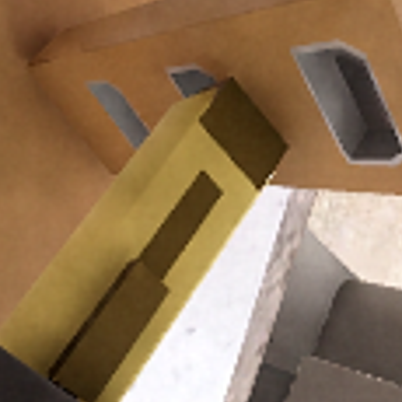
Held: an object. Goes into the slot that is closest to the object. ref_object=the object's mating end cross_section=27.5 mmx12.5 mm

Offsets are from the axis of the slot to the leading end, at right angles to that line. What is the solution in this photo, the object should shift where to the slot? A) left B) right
A
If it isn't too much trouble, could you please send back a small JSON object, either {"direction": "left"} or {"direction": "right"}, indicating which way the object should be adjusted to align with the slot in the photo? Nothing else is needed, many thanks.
{"direction": "left"}
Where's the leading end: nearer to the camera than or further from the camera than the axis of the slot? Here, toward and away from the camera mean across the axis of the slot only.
Nearer
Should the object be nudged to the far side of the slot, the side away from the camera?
Yes
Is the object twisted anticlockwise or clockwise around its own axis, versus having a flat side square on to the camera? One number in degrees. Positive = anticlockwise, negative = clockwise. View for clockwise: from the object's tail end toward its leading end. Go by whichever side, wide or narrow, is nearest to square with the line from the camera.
-24
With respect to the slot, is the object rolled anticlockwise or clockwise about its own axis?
Anticlockwise
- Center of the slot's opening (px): [216, 115]
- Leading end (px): [244, 117]
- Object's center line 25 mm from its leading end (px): [188, 194]
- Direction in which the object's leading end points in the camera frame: [0.54, -0.72, 0.43]
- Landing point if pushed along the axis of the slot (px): [246, 114]
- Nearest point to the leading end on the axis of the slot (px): [213, 119]
